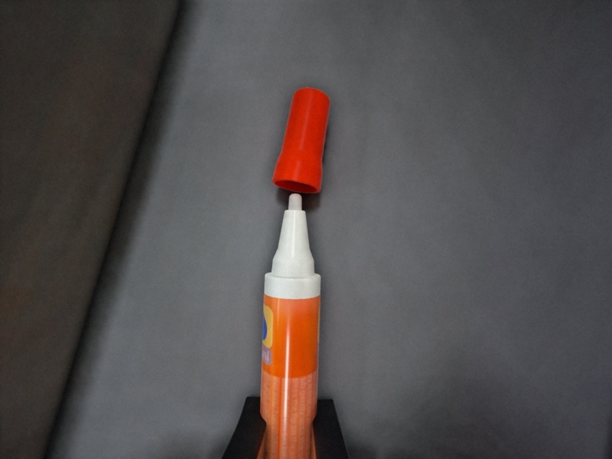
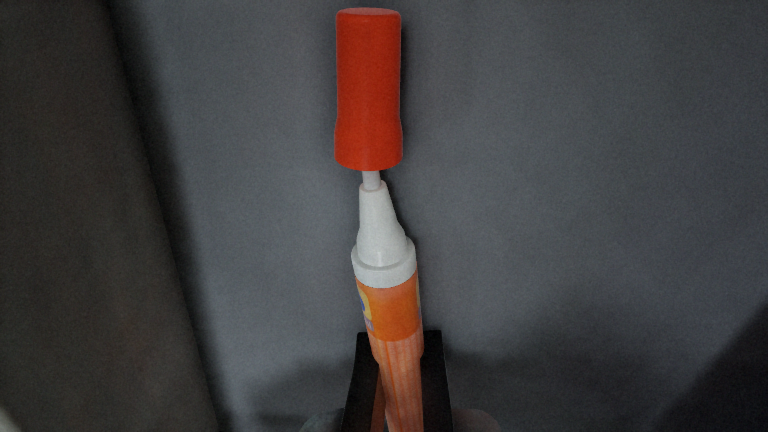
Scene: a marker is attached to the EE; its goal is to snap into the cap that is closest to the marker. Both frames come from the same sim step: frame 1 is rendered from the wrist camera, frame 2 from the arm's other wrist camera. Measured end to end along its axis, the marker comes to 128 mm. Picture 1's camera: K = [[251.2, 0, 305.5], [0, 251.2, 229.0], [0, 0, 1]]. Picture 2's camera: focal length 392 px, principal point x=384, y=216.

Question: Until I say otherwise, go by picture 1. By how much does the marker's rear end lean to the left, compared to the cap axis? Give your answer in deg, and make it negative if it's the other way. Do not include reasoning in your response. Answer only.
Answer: -8

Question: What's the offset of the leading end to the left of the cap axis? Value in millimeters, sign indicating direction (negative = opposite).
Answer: -0.2

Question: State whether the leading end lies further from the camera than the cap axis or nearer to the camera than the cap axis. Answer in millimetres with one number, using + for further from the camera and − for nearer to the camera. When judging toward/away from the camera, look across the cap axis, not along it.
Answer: -0.2

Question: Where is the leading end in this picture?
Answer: x=295, y=194

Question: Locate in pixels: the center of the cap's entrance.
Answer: x=296, y=186

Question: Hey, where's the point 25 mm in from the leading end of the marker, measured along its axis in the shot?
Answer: x=292, y=280

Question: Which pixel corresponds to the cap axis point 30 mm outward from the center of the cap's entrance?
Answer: x=277, y=288

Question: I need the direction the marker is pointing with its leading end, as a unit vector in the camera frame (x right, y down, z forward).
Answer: [0.03, -1.00, 0.05]

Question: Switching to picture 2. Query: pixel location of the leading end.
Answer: x=369, y=165

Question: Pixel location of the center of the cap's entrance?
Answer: x=368, y=155

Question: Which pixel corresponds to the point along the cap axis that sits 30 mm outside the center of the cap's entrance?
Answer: x=368, y=262

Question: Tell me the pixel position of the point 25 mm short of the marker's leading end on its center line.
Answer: x=383, y=254

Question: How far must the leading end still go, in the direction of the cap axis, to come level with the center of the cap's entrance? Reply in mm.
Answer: 2.2 mm

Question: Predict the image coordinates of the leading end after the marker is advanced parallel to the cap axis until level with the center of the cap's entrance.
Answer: x=369, y=155

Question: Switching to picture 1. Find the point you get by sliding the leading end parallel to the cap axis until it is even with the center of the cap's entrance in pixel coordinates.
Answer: x=296, y=186
